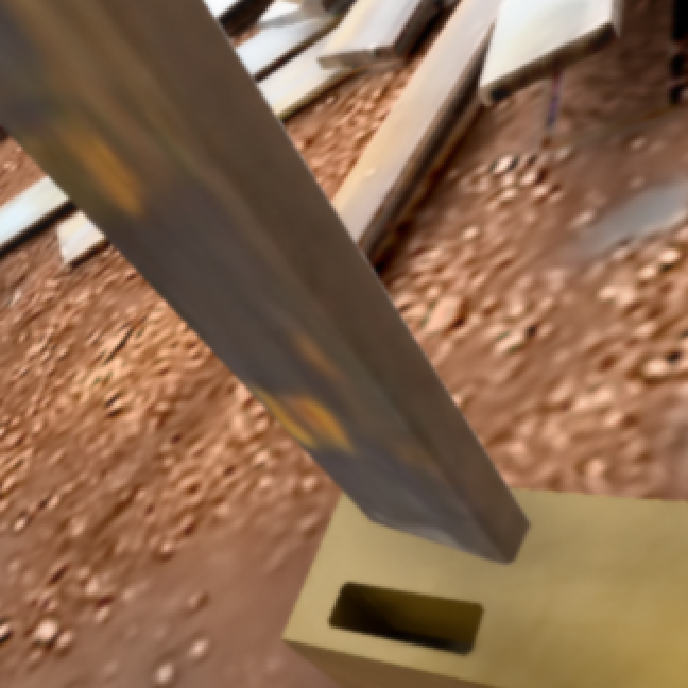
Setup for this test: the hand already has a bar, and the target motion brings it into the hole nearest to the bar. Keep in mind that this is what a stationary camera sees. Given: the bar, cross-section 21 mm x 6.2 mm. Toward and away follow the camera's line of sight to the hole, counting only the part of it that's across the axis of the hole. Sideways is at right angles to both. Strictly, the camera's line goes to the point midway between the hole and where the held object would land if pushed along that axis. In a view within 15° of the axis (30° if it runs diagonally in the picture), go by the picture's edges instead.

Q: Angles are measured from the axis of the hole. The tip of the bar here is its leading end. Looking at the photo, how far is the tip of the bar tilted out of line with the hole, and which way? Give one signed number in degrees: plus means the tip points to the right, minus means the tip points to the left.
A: 2°

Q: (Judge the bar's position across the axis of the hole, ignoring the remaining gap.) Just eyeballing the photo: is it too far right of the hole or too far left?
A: It's too far right.

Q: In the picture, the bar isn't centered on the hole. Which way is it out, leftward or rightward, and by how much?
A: Rightward, 11.8 mm

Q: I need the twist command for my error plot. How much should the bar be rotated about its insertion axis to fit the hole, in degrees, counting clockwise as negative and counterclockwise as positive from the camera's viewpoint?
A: 10°
